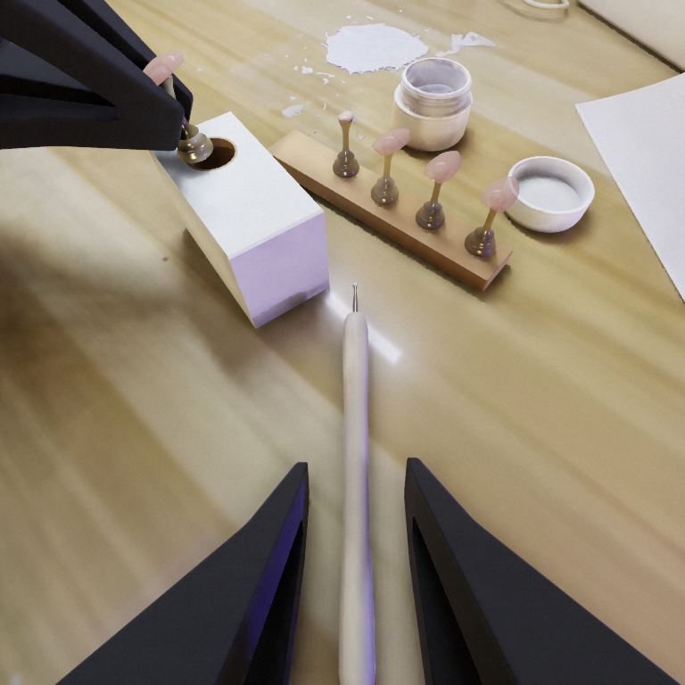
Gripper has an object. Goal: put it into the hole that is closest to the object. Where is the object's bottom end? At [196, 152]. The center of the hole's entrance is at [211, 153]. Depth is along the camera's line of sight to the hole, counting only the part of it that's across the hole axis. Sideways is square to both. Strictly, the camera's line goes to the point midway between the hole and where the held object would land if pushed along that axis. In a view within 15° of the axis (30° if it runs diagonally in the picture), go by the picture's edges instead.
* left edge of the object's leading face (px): [179, 158]
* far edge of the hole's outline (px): [205, 139]
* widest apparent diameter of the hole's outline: 48 px
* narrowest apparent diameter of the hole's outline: 30 px
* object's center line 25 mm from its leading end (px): [156, 67]
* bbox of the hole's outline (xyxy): [187, 138, 234, 169]
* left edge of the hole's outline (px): [187, 159]
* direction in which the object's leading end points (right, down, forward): [0.11, 0.49, 0.87]
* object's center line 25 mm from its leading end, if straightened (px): [165, 67]
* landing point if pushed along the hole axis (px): [199, 160]
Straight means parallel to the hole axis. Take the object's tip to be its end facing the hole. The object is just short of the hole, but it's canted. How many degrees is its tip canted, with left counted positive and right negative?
-5°
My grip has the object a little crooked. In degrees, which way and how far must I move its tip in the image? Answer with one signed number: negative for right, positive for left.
5°
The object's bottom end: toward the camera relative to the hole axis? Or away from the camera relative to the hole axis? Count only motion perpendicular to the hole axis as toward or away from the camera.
toward
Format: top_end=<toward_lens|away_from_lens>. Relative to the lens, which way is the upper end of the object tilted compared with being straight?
top_end=away_from_lens
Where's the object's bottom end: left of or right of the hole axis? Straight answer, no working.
left
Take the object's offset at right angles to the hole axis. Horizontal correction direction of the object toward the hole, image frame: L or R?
R
